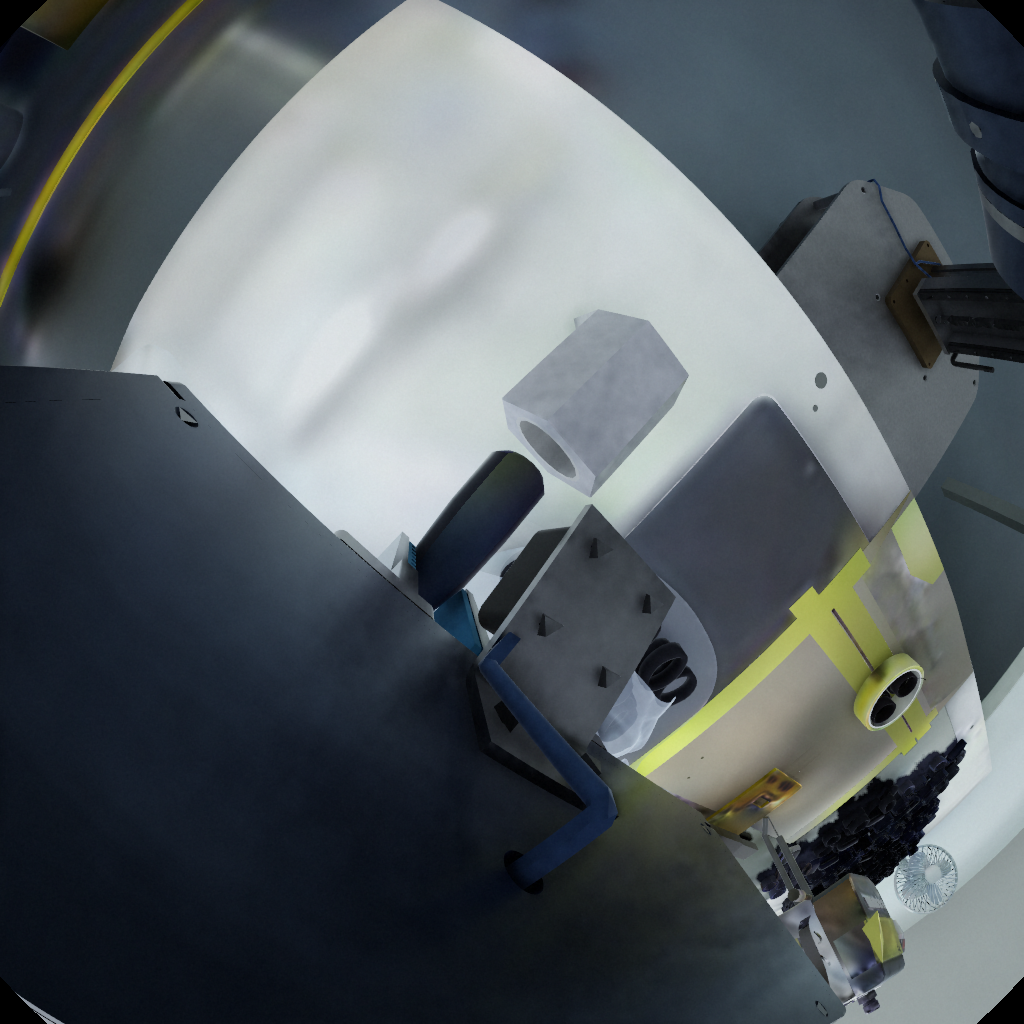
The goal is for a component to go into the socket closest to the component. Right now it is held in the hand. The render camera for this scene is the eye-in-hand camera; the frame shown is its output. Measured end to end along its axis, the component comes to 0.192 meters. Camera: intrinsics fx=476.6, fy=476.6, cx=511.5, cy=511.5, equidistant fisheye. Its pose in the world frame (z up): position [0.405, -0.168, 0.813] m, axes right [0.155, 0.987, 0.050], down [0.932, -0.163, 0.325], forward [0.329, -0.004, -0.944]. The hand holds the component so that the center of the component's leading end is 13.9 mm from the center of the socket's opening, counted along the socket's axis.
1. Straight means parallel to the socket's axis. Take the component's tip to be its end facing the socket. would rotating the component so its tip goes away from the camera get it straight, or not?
no
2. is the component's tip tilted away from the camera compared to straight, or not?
yes
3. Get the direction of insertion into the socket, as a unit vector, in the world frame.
[-0.52, 0.79, -0.32]
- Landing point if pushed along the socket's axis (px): [546, 445]
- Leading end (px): [523, 468]
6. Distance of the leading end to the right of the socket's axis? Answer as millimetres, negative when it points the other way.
-1.7
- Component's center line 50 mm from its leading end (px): [446, 562]
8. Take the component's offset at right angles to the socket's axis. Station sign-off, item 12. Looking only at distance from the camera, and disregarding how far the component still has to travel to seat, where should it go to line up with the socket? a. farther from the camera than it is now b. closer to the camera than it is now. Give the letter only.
a
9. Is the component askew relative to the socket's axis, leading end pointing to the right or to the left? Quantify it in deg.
Left, 4°
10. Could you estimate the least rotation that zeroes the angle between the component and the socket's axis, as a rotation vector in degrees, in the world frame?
[11, 7, -1]
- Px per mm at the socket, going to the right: 2.4
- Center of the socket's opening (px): [547, 450]
